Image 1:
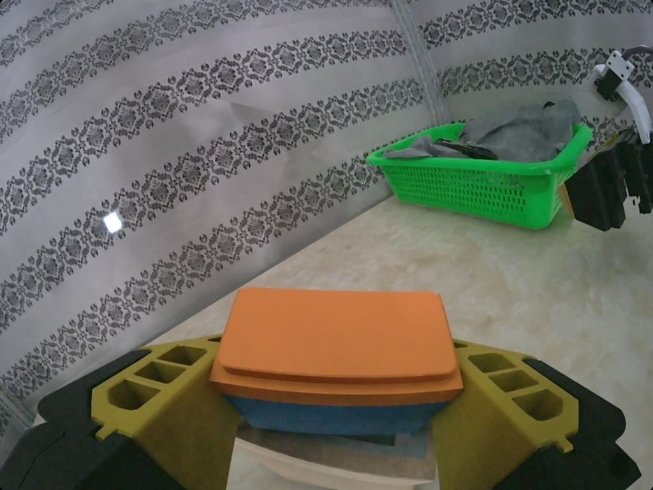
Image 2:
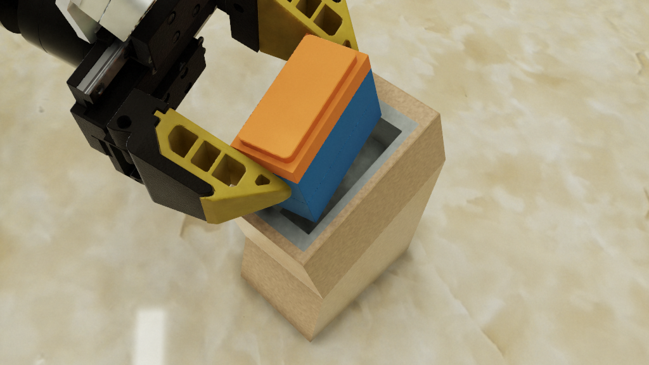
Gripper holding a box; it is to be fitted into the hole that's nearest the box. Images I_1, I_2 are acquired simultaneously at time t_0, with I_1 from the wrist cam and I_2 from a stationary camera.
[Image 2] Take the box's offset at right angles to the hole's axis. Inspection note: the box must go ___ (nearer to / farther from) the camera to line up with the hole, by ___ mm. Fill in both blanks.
Nearer to, 2.4 mm
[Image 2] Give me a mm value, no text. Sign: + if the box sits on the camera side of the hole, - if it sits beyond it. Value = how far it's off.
-2.4
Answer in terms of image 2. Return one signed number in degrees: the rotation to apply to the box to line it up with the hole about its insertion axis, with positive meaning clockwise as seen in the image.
11.8
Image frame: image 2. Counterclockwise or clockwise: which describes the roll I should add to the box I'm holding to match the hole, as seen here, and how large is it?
Clockwise, 11.8°.
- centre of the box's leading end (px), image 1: (335, 397)
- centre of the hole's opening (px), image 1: (335, 394)
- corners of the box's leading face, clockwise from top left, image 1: (264, 359), (408, 363), (415, 432), (251, 426)
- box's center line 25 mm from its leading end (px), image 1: (336, 373)
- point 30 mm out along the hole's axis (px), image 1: (337, 364)
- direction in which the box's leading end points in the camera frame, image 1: [0.01, 0.77, 0.63]
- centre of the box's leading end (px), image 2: (321, 155)
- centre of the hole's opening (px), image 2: (328, 162)
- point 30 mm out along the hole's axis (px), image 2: (315, 130)
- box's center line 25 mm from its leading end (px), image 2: (310, 127)
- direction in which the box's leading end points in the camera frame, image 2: [0.19, 0.46, 0.87]
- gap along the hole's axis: 4.4 mm
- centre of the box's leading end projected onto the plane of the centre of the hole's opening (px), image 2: (323, 159)
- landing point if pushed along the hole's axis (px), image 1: (334, 401)
